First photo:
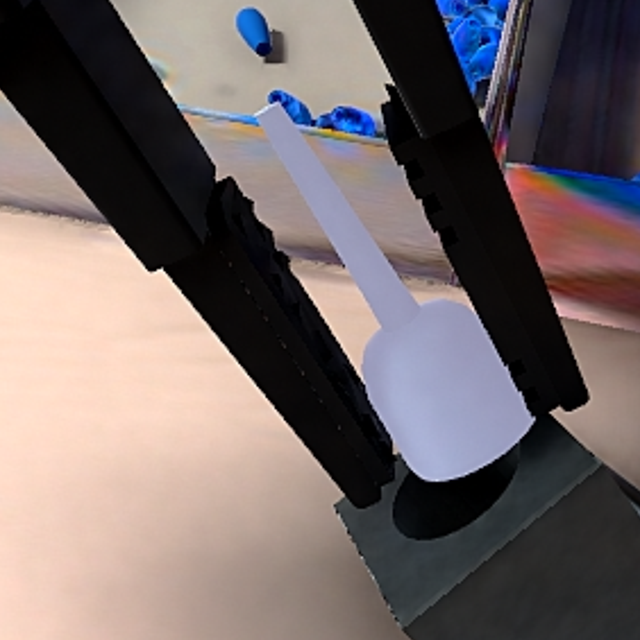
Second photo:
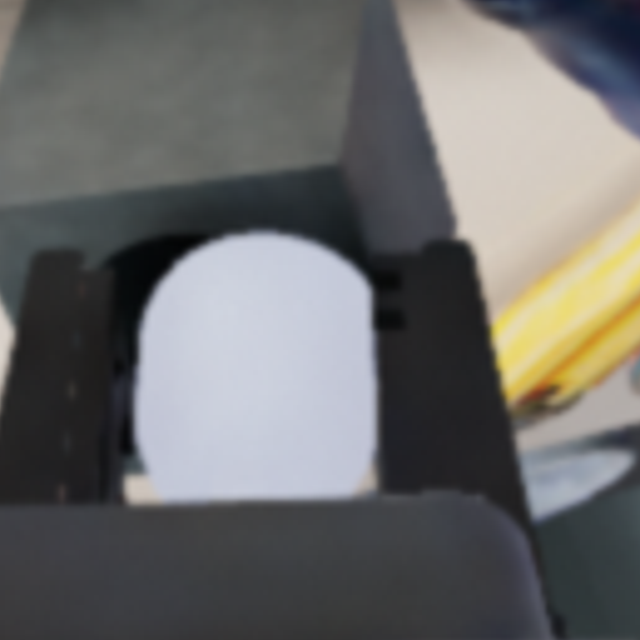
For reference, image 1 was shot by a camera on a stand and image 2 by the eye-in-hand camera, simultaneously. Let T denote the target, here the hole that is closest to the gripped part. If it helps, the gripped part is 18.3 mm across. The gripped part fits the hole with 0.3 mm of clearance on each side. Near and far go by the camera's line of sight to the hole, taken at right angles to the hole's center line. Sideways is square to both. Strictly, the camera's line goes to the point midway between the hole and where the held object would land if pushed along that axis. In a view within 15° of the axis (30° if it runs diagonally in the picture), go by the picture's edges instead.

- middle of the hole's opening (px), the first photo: [455, 480]
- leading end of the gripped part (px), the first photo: [476, 434]
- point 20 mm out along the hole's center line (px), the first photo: [360, 369]
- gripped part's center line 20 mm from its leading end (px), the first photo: [391, 303]
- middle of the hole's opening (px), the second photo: [204, 326]
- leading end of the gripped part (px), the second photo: [266, 331]
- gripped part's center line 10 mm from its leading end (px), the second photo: [257, 417]
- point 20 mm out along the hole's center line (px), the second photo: [160, 532]
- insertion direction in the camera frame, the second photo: [0.09, -0.66, 0.75]
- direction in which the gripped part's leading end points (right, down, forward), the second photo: [0.01, -0.55, 0.84]
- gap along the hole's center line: 2.5 mm
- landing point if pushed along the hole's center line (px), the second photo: [270, 307]
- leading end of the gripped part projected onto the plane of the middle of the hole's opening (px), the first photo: [487, 448]

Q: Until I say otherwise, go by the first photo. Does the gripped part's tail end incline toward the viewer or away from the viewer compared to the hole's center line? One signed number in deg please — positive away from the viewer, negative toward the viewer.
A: 7

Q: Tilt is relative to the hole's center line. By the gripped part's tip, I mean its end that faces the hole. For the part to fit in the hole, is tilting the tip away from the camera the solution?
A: Yes

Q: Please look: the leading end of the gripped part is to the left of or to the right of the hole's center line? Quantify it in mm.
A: 5.6 mm right

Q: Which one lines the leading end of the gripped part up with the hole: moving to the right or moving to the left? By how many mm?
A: 5.6 mm left

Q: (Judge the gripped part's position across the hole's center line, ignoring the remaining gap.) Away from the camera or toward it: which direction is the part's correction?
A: Toward the camera.

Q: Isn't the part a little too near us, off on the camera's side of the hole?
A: No
